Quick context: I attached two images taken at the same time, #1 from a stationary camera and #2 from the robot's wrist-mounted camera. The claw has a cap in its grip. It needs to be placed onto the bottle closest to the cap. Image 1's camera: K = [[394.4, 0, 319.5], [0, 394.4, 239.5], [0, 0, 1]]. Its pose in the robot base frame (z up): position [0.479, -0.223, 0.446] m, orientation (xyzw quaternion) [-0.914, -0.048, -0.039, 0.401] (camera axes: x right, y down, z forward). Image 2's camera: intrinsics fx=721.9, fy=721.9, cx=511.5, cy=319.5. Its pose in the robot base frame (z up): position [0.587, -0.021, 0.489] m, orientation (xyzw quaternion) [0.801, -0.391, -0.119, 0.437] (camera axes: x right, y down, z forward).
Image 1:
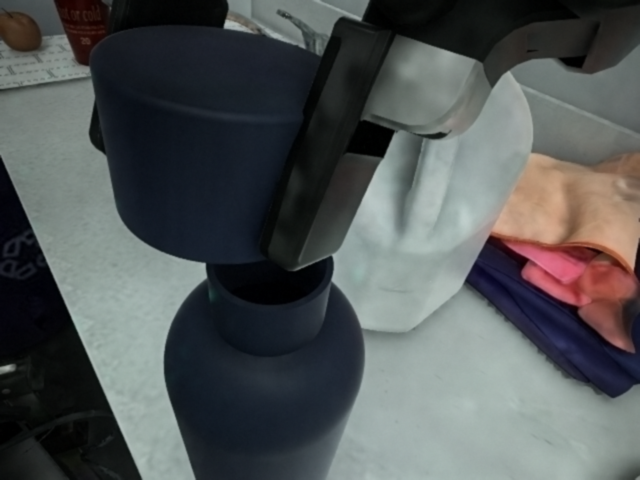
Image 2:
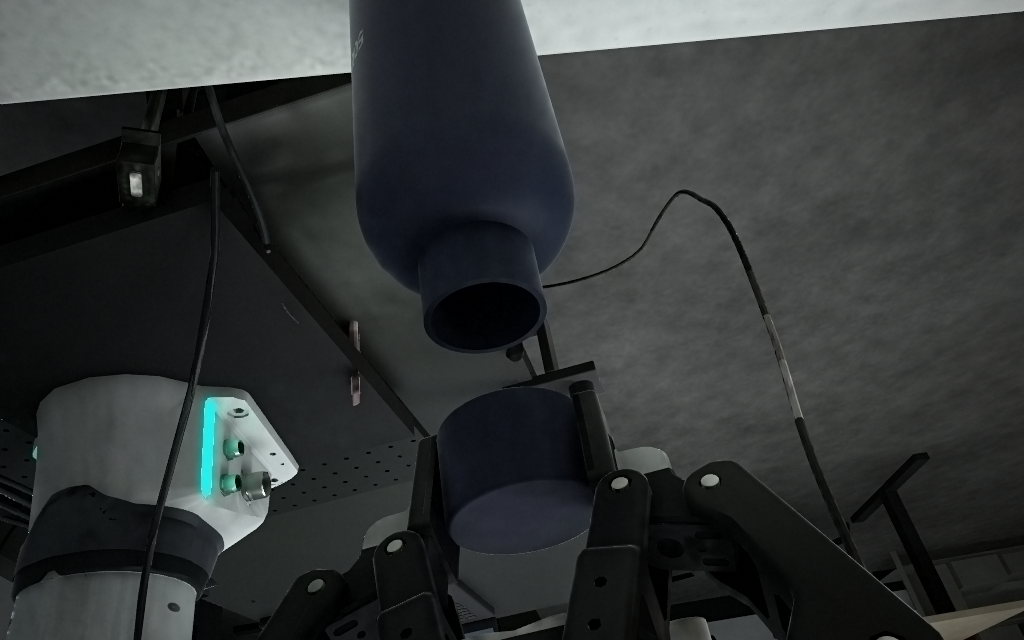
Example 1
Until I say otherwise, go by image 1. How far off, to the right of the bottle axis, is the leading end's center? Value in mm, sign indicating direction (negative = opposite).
-10.7
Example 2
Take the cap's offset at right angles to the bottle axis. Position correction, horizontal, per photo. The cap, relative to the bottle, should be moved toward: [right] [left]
Right
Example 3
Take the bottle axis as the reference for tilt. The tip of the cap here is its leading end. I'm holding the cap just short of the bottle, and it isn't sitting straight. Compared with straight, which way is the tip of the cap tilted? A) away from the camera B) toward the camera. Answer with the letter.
B
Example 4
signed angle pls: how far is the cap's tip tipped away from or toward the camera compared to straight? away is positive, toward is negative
-2°
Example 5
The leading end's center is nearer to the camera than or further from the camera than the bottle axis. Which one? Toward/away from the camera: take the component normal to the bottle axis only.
Nearer
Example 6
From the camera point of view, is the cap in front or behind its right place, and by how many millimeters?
In front, 9.8 mm
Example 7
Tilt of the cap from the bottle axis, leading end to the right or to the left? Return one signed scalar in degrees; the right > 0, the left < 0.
-4
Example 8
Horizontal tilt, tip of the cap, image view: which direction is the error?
Left
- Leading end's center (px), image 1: [226, 197]
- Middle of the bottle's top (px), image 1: [271, 259]
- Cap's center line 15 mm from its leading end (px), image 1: [228, 132]
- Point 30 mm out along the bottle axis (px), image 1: [274, 171]
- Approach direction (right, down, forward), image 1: [-0.11, 0.73, 0.68]
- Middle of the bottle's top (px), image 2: [485, 318]
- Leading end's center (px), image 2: [510, 429]
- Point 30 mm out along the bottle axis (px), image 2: [500, 406]
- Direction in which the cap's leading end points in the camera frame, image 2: [-0.16, -0.74, 0.65]
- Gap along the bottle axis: 29.7 mm
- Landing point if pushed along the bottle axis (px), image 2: [495, 344]
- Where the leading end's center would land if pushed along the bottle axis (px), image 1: [231, 287]
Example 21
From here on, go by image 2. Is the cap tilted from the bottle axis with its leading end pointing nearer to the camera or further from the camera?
Further
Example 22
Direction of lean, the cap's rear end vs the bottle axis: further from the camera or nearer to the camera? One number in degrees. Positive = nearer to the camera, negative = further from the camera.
5
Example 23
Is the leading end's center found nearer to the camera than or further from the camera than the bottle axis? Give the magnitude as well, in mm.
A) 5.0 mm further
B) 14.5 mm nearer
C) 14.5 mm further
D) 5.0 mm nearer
C
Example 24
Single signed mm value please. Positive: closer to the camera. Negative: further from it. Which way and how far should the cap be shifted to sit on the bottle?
14.5
